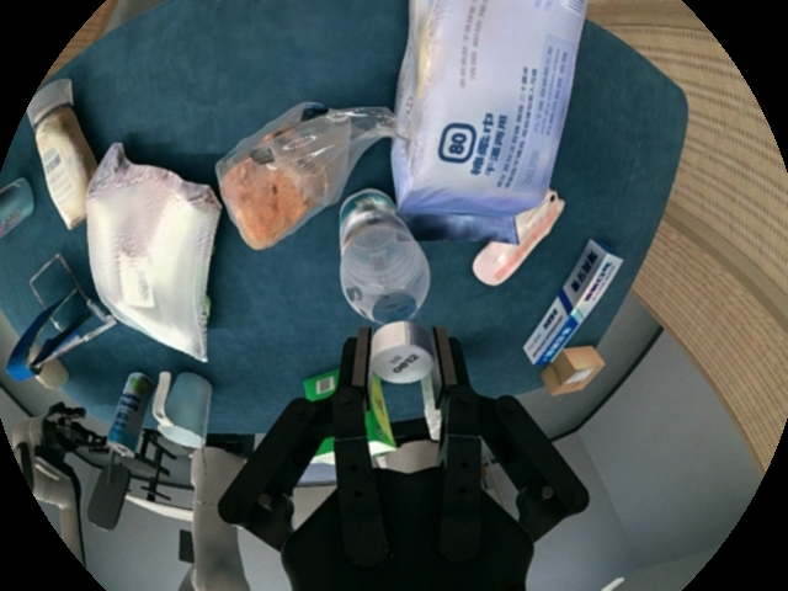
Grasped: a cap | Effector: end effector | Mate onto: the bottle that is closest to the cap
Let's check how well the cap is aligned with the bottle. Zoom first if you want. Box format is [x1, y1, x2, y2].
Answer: [350, 260, 480, 390]
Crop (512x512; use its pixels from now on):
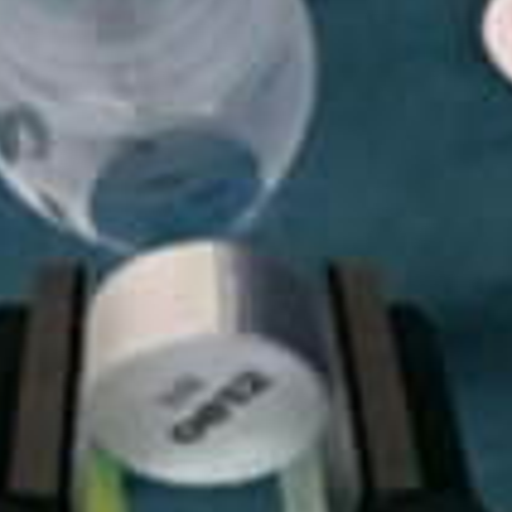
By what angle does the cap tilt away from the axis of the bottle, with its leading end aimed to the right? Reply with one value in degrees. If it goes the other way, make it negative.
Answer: 10
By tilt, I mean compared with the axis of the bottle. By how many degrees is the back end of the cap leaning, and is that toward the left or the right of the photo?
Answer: 10°, toward the left.
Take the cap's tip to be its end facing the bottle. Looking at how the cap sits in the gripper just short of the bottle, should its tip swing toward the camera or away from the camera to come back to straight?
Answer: Its tip should swing 3° toward the camera.
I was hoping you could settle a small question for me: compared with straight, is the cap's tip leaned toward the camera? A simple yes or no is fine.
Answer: No
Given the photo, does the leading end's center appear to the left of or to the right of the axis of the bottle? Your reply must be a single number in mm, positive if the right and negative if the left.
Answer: -1.0
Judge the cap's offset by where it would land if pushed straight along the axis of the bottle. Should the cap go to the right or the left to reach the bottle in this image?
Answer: The right
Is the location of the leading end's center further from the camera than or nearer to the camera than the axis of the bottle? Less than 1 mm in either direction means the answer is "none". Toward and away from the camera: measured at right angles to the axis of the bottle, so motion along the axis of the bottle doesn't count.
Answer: Further
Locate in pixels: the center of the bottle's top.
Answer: [196, 263]
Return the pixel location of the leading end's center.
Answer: [205, 321]
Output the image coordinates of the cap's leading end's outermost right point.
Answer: [321, 304]
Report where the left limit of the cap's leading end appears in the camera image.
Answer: [92, 338]
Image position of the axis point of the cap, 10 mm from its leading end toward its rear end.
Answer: [207, 380]
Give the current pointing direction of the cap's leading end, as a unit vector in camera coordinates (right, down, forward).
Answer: [-0.01, -0.62, 0.79]
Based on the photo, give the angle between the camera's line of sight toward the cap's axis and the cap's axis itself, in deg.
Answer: 48
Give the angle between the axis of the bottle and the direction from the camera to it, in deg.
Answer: 46
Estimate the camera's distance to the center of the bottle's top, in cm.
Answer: 14.8 cm
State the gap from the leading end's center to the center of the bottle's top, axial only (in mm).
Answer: 7.5
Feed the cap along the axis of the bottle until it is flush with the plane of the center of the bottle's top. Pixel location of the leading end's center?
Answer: [194, 281]
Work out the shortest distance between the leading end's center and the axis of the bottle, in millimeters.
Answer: 3.4
